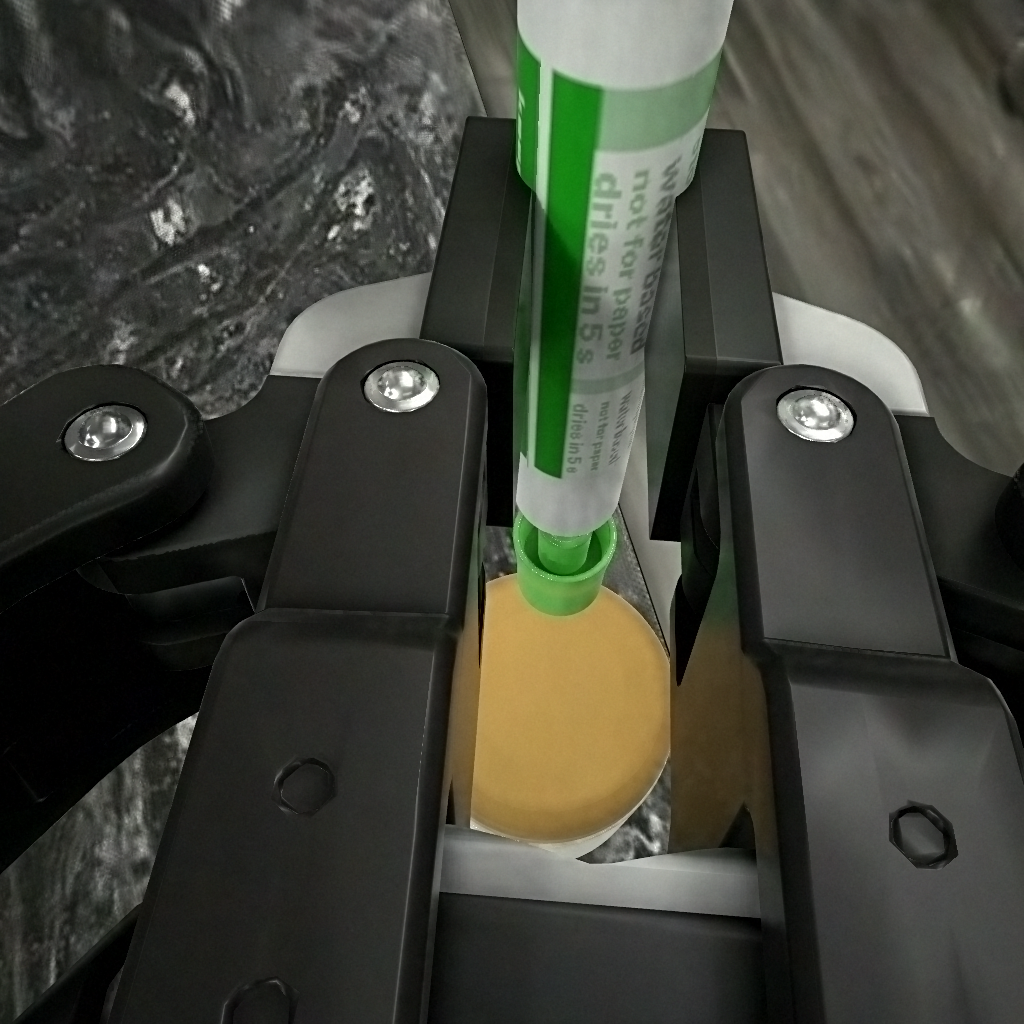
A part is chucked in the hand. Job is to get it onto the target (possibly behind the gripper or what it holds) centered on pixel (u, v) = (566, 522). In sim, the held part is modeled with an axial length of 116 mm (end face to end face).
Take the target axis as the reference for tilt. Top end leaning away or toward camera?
away

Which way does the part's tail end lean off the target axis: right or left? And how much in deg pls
0°

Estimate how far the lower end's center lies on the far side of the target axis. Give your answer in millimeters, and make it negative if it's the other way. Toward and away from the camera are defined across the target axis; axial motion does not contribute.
0

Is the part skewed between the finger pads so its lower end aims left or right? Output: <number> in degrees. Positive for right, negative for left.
0
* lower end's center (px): (566, 491)
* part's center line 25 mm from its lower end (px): (576, 404)
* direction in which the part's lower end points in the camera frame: [0.00, 0.45, 0.89]

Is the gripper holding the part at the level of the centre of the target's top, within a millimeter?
no
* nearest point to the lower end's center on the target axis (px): (569, 490)
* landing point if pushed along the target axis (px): (563, 523)
